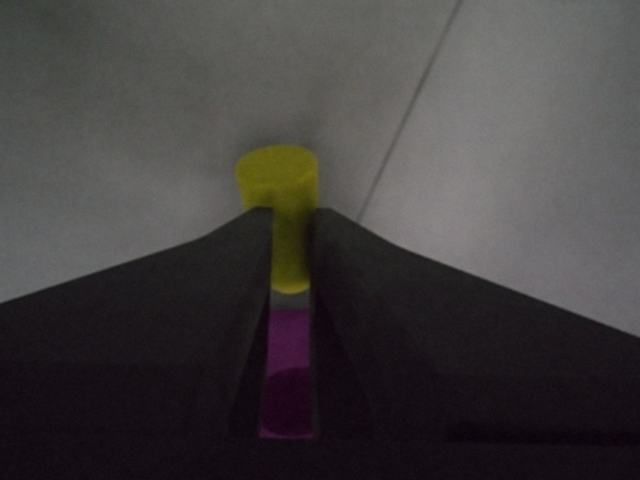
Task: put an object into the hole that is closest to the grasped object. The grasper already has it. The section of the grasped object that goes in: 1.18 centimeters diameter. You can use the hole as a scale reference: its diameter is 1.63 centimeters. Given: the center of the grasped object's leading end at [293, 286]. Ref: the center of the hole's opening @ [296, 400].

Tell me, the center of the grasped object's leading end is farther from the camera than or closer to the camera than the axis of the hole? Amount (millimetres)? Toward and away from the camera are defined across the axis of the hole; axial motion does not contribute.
8 mm farther
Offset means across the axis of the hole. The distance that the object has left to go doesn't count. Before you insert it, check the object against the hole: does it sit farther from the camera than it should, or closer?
Farther
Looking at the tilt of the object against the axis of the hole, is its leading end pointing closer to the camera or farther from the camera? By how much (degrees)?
1 degree closer
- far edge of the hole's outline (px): [291, 367]
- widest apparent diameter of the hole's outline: 89 px
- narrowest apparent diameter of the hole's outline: 68 px
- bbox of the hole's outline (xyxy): [252, 367, 340, 436]
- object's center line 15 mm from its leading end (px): [283, 214]
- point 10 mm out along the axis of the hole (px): [289, 361]
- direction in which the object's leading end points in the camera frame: [0.09, 0.82, 0.57]
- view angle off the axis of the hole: 42 degrees
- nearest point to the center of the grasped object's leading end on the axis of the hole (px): [281, 318]
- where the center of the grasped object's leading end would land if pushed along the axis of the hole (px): [305, 366]
